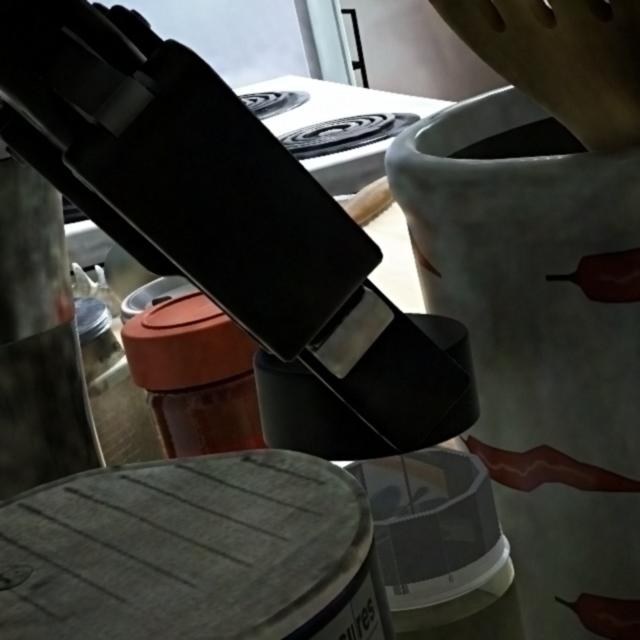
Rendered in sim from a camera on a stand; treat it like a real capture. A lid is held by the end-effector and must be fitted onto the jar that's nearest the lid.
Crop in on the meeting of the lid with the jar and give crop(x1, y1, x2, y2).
crop(220, 280, 580, 640)
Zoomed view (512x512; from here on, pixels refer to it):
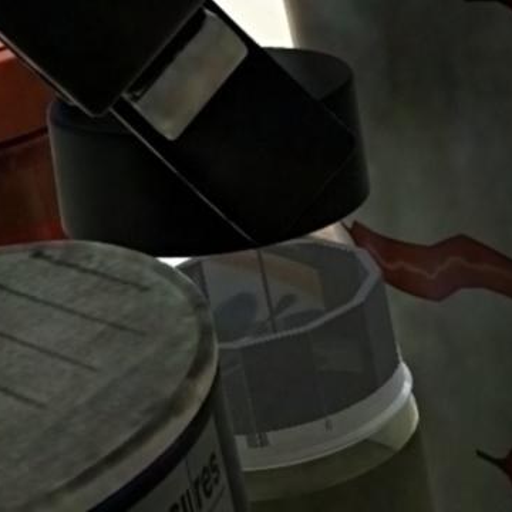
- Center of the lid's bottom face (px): [215, 204]
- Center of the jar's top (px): [248, 289]
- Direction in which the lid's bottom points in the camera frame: [0.15, 0.96, 0.24]
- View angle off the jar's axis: 67°
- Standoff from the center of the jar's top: 16 mm
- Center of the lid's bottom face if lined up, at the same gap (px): [228, 199]
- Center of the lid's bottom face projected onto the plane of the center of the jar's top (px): [235, 294]
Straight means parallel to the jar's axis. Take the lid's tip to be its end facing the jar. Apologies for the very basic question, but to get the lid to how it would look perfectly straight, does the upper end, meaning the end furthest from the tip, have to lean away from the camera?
No
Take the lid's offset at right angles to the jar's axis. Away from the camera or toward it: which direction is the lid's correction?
Away from the camera.
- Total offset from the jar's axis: 3 mm
